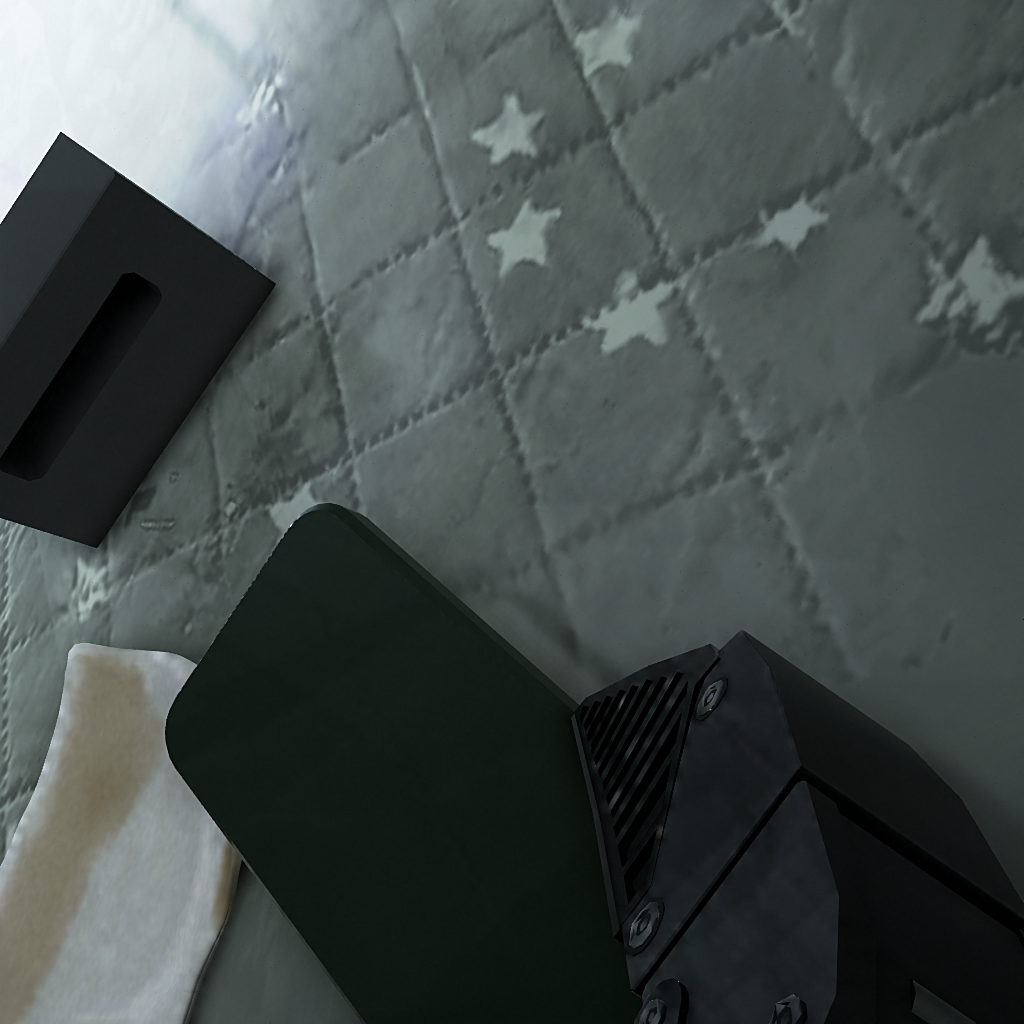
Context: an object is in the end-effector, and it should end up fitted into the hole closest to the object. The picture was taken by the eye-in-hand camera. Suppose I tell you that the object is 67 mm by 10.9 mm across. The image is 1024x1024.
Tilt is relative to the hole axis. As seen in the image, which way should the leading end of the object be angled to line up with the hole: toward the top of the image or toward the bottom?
bottom
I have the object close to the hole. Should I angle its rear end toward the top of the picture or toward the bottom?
Top
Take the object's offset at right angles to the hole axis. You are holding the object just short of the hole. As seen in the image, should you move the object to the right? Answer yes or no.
Yes
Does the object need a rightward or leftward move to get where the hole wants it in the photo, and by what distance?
Rightward, 4.8 mm
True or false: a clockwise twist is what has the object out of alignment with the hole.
False
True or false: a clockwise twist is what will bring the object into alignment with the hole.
True
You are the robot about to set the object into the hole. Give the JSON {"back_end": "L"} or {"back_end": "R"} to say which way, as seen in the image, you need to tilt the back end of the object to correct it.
{"back_end": "L"}
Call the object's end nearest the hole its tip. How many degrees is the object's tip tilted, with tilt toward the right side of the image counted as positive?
-4°
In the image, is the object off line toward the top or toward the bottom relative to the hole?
Toward the bottom
